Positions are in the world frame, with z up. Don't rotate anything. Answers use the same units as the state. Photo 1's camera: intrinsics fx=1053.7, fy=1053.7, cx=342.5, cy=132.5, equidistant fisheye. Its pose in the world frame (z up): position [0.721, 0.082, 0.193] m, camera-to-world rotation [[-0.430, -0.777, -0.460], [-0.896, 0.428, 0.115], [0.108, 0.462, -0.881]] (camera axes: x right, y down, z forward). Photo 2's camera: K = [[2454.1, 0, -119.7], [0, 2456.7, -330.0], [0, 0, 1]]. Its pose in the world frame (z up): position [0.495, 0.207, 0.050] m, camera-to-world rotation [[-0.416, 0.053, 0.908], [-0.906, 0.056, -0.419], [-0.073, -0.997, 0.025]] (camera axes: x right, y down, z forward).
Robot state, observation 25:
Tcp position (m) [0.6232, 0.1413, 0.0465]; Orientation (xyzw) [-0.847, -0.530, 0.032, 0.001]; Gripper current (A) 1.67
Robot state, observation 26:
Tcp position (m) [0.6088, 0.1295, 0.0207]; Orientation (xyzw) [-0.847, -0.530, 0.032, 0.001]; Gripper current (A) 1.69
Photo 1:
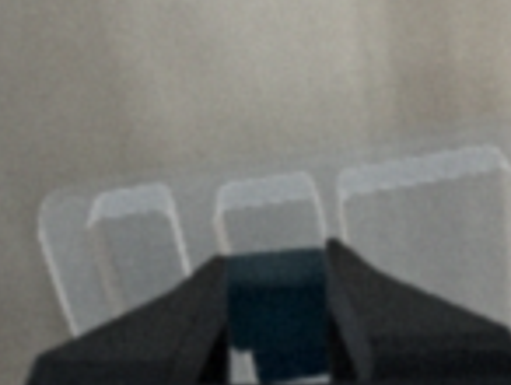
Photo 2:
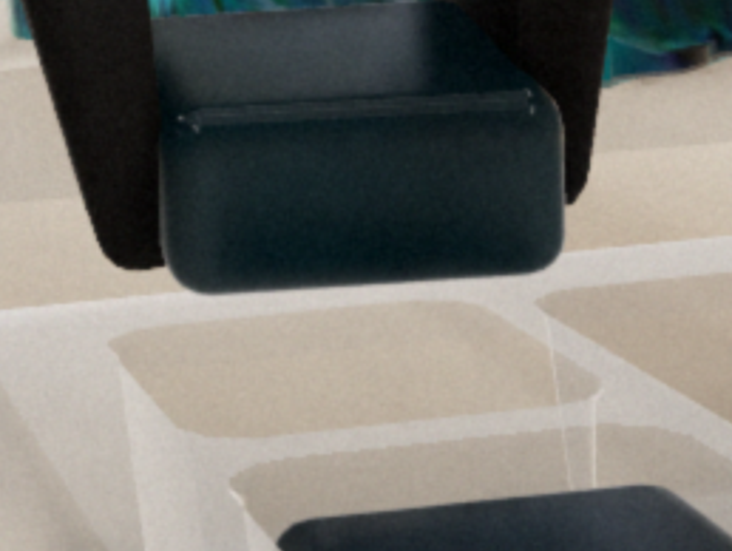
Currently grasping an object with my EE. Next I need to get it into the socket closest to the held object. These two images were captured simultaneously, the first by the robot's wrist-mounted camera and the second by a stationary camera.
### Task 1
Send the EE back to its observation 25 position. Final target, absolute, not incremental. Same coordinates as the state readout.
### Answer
[0.6232, 0.1413, 0.0465]

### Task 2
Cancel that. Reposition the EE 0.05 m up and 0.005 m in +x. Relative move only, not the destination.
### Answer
[0.0050, 0.0000, 0.0500]
